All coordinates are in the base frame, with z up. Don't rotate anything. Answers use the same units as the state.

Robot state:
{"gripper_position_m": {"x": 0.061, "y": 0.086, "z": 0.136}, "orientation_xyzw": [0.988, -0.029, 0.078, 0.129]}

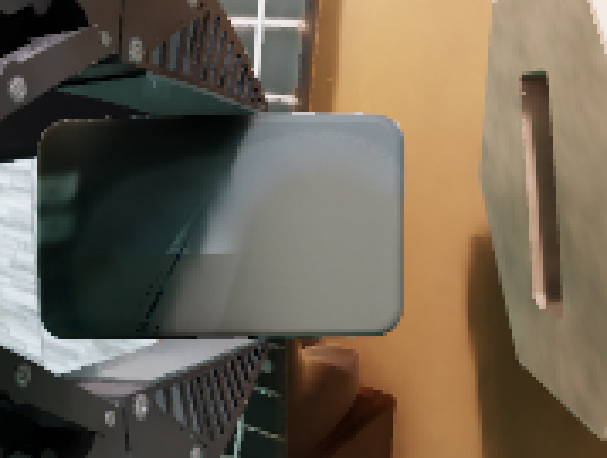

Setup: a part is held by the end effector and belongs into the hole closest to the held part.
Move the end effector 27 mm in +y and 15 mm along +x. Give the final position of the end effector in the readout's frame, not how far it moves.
{"x": 0.076, "y": 0.113, "z": 0.136}
